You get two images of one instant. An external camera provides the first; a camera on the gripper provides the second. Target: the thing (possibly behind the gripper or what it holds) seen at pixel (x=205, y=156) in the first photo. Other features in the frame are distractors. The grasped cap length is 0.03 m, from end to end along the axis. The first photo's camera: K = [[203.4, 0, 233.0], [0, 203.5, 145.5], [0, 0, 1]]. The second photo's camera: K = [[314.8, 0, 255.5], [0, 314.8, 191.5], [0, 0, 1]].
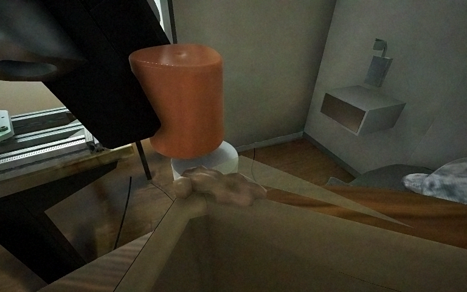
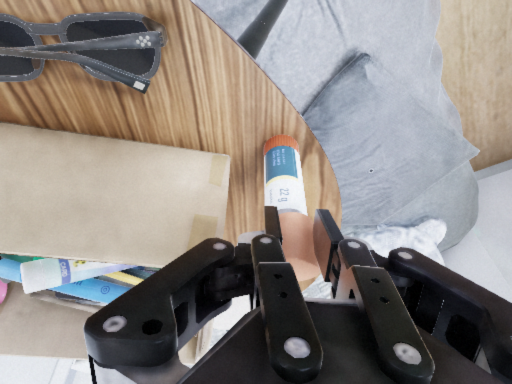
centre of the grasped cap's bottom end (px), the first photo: (188, 135)
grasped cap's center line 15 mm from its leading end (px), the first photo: (184, 99)
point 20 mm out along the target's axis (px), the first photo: (203, 112)
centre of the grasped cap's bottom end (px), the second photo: (290, 226)
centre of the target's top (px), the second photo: (286, 222)
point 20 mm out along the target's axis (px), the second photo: (288, 249)
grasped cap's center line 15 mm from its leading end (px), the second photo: (291, 248)
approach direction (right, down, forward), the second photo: [0.01, -0.73, 0.68]
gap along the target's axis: 8 mm
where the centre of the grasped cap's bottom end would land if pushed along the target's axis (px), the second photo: (289, 215)
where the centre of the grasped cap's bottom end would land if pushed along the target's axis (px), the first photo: (189, 152)
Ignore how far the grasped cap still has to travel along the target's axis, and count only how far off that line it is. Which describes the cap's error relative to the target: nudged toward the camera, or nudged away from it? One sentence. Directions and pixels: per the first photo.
It's nudged away from the camera.
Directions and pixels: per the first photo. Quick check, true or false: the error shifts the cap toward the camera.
False
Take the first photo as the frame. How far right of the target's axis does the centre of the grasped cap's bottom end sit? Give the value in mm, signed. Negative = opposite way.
-6
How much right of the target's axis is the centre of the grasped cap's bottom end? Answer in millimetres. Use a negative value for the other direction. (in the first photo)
-6
